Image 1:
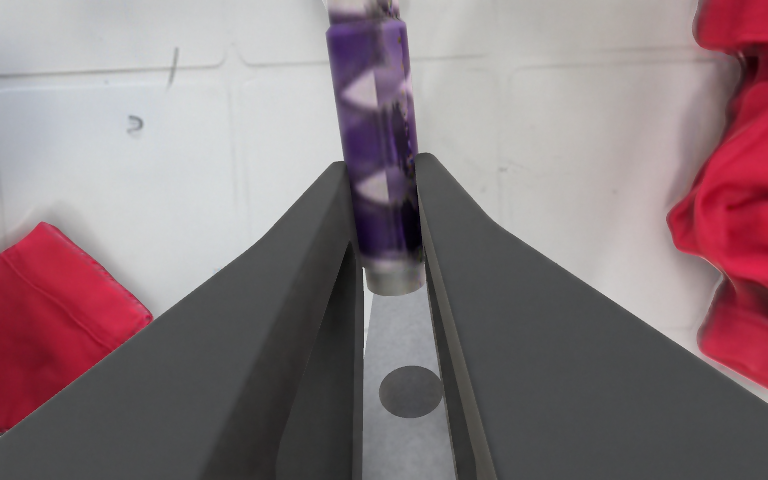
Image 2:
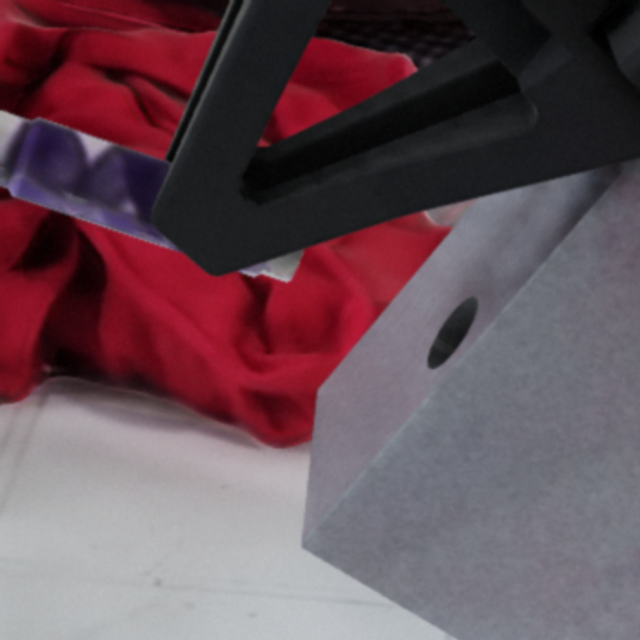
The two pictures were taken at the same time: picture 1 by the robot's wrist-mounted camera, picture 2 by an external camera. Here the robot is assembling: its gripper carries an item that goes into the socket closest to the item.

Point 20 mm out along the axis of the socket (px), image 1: x=403, y=325
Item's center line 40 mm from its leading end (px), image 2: x=58, y=167
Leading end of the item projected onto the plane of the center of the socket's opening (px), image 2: x=445, y=343
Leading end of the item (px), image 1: x=396, y=283
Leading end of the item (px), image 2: x=299, y=249
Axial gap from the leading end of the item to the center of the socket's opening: 29.3 mm

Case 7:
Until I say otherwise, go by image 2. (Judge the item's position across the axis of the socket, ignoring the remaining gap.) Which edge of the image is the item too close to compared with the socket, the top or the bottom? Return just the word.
bottom
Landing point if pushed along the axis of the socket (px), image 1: x=408, y=383
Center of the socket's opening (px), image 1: x=410, y=390
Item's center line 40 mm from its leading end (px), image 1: x=369, y=62
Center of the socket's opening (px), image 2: x=452, y=332

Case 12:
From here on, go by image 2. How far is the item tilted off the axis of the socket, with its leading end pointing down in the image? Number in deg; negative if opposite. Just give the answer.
-14

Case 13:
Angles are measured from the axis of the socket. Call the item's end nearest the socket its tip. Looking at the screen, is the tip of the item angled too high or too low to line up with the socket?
Too high

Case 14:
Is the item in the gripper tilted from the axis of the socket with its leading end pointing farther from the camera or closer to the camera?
Closer

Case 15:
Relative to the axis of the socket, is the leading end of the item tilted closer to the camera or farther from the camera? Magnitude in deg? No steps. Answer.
Closer, 4°
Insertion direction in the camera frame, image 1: [0.10, 0.80, 0.59]
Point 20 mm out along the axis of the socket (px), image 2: x=353, y=269
